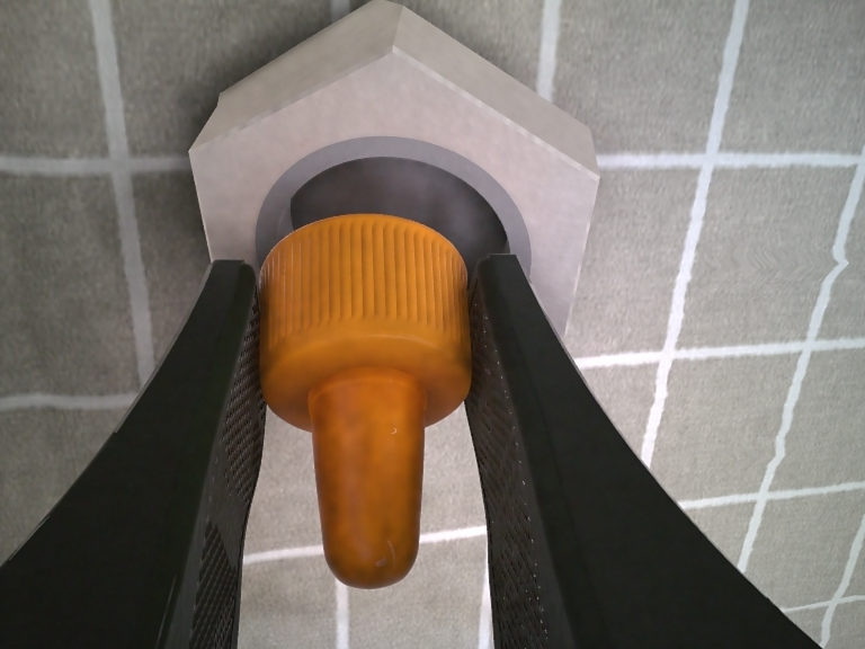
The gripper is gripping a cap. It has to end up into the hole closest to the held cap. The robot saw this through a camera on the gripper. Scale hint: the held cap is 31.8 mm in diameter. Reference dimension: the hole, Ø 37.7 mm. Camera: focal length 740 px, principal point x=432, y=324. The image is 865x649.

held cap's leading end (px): x=364, y=283
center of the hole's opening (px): x=392, y=262
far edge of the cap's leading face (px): x=351, y=341
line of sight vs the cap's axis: 51.3°
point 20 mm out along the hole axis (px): x=378, y=347
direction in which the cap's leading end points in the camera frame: [-0.08, -0.81, 0.58]
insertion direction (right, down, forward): [0.06, -0.66, 0.75]
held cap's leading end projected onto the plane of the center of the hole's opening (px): x=369, y=261
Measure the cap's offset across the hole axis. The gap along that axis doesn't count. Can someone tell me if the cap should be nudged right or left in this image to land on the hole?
It should be nudged right.
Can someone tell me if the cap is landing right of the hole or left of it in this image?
It's landing left of it.
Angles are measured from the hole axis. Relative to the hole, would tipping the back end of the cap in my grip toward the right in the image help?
No
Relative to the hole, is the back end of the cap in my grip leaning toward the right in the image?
Yes
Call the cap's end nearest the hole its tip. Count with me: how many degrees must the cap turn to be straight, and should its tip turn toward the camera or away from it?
11.5 degrees, away from the camera.
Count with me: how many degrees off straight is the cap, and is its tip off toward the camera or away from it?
11.5 degrees, toward the camera.
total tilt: 15.4°
